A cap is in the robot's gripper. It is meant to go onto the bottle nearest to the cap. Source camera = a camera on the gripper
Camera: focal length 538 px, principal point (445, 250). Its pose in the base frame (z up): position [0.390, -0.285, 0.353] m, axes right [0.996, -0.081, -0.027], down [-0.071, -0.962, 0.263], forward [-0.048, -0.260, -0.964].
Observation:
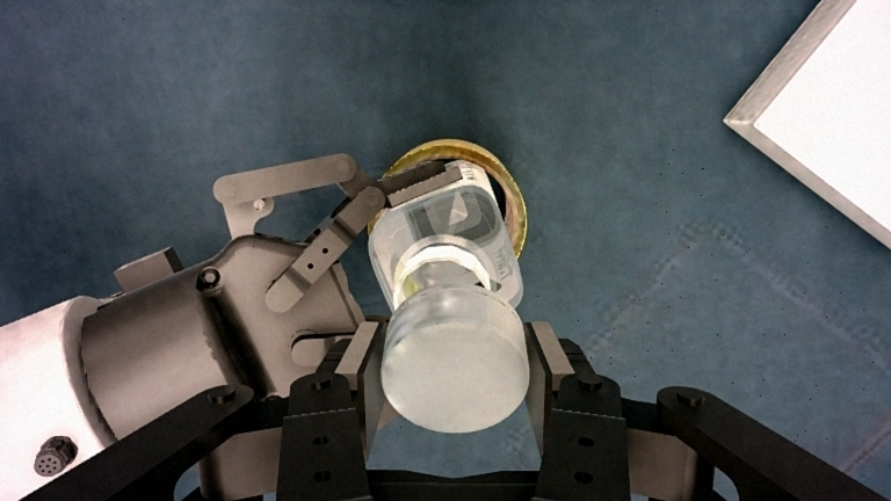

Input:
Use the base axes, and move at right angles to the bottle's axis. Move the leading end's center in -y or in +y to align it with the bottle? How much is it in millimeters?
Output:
+y, 0.6 mm
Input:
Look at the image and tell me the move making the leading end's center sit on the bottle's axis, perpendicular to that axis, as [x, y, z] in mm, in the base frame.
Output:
[-4.7, 0.6, 0.0]
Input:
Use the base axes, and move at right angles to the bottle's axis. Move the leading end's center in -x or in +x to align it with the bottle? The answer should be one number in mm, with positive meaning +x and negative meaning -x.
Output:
-4.7
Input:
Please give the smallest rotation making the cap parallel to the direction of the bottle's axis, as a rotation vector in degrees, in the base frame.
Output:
[-14, 1, 0]
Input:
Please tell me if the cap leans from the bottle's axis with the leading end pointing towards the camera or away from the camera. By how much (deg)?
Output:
Towards, 14°
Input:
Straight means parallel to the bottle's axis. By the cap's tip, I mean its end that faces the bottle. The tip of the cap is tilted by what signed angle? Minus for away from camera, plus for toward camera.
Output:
+14°
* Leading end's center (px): (455, 339)
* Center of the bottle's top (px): (442, 304)
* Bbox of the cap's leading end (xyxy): [387, 281, 524, 391]
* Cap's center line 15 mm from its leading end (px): (454, 374)
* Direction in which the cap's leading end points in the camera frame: [0.02, -0.48, 0.87]
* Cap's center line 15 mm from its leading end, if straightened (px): (454, 363)
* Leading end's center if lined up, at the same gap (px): (439, 339)
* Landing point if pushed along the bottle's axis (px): (456, 304)
